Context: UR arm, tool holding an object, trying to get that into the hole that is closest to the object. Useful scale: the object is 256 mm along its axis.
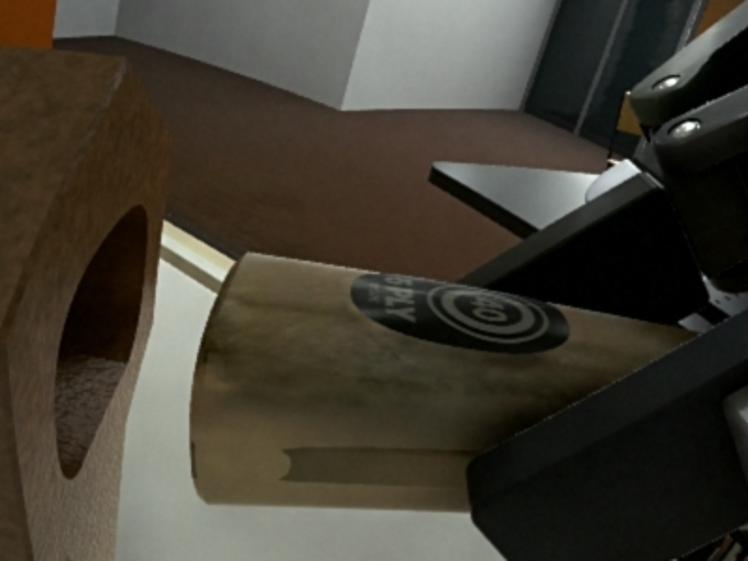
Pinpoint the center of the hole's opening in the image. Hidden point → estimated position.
(107, 328)
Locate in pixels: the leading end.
(216, 366)
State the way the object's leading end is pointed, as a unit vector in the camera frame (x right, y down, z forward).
[-0.99, -0.12, -0.04]
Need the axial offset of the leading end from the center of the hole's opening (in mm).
14 mm
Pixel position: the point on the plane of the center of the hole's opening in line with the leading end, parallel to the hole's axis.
(112, 346)
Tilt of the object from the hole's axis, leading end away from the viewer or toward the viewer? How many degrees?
Away, 7°
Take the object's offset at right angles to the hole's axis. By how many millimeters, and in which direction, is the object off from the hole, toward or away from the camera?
5 mm away from the camera
